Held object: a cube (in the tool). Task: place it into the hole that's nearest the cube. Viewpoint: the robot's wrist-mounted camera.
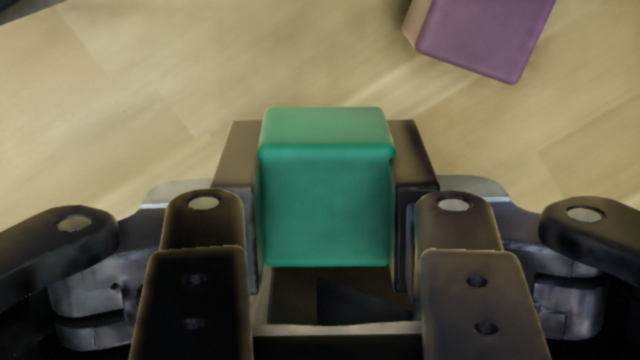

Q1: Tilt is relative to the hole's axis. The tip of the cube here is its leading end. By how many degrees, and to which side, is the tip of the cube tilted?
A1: 22° to the right
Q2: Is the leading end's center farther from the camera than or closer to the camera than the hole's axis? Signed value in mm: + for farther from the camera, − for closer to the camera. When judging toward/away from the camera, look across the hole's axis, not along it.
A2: -10
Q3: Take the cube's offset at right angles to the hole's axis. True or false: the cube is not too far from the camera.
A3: True
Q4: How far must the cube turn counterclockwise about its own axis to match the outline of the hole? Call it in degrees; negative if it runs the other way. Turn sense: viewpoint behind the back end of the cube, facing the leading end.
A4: 0
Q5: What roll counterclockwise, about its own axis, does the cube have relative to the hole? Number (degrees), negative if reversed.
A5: 0
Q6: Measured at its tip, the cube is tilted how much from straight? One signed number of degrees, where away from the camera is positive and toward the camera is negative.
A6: +9°
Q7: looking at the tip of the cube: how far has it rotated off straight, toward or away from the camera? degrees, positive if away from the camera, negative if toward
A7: +9°
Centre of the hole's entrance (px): (372, 325)
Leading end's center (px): (325, 238)
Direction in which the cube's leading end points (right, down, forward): [0.00, 0.91, 0.40]
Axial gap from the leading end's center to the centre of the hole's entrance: 19 mm
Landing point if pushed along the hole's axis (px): (291, 307)
